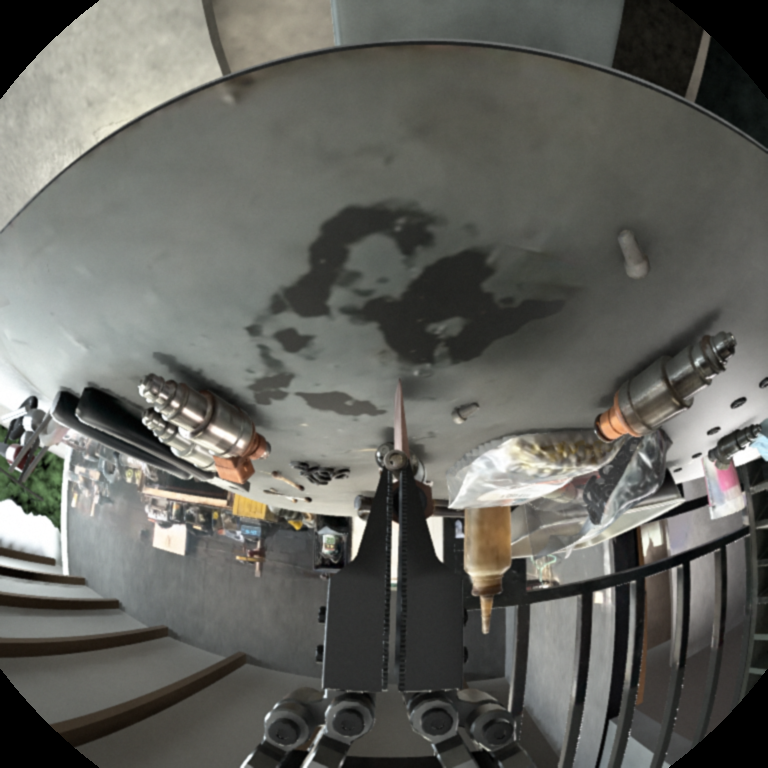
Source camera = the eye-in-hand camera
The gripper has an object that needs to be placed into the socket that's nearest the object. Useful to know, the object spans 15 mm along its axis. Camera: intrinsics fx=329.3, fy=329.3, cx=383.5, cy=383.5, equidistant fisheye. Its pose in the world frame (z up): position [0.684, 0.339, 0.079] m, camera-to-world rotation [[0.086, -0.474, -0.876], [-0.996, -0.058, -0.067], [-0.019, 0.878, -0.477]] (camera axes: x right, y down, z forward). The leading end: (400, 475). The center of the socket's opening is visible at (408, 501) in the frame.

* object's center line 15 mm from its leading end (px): (395, 459)
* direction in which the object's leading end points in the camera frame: [0.12, 0.53, 0.84]
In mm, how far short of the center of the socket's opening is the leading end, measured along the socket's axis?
Can't tell exactly from nearly end-on: probably 0 to 9 mm. A side view would help.
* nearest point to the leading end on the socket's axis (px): (409, 501)
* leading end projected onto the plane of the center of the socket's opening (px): (399, 476)
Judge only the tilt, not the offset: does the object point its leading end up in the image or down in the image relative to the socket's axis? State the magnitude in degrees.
down, 4°
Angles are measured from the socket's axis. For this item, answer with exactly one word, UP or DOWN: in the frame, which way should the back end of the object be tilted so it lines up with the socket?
DOWN
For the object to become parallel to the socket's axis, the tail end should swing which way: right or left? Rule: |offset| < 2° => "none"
right
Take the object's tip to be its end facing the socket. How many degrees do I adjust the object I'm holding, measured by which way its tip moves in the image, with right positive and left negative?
-12°
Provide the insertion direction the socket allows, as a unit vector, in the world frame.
[-1.00, 0.00, 0.00]
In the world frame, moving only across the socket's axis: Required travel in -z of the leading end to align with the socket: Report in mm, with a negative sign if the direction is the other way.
-7.9
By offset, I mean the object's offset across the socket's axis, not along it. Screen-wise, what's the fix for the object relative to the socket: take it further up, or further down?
Take it further down on the screen.
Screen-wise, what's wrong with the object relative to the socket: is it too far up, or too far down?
It's too far up on the screen.
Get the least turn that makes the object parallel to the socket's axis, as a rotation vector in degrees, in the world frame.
[0, -4, -12]
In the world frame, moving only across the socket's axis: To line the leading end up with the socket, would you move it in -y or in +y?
-y
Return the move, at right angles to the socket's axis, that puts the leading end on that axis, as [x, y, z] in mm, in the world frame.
[0.0, -2.8, 7.9]
